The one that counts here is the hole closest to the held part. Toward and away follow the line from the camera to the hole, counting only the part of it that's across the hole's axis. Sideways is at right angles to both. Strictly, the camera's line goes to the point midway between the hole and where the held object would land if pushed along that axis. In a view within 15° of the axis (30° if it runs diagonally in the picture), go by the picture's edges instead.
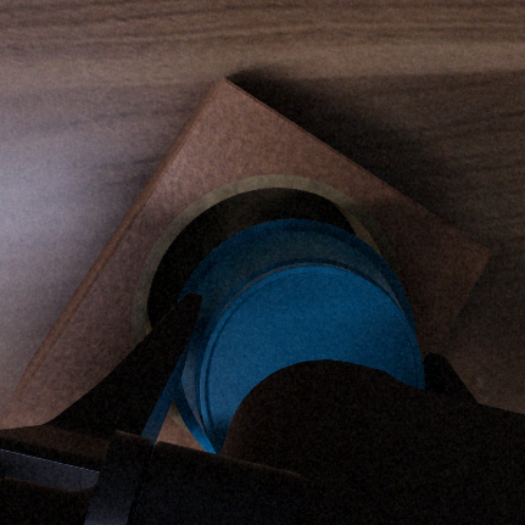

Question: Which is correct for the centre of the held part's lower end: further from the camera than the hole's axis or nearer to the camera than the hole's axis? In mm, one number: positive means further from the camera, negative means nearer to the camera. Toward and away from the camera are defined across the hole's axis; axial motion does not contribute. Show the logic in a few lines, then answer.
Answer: Leading end at (293, 345), hole at (273, 312)
Gap along the axis ≈ 8.0 mm
Pushed straight in, it lands at (288, 335)
Its miss has a component of 27.3 px further from the camera
Scale that way ≈ 3.08 px/mm
Offset = 27.3 / 3.08 = 8.9 mm
Answer: +8.9
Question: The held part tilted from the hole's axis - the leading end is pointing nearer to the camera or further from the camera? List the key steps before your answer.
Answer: If it were straight, the held part would be seen about 24° from end-on
It's seen about 13° from end-on
Its tail end leans 24 - 13 = 11° nearer to the camera, so its leading end points further from the camera
Answer: further
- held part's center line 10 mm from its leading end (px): (297, 352)
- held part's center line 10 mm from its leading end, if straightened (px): (300, 358)
